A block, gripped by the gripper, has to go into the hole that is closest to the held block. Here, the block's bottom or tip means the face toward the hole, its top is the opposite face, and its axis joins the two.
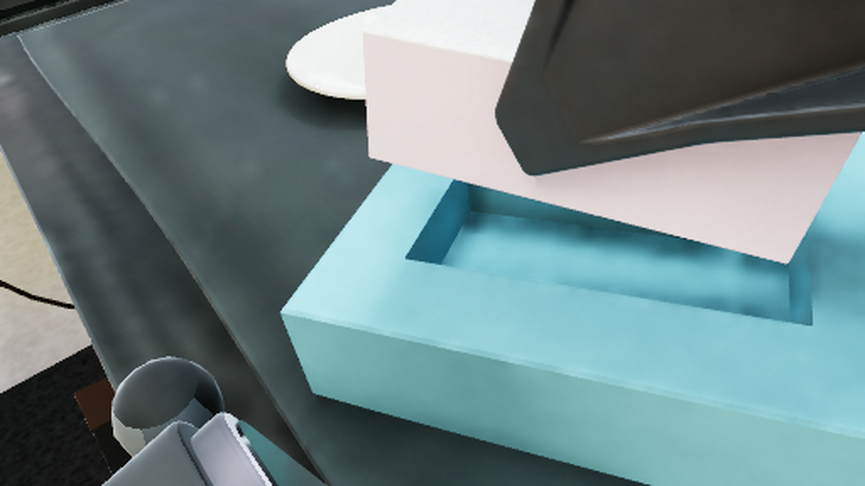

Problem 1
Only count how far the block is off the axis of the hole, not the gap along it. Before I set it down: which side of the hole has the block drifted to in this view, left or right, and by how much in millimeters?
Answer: Left, 4.4 millimeters

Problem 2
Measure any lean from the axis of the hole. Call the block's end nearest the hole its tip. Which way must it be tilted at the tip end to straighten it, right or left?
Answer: right
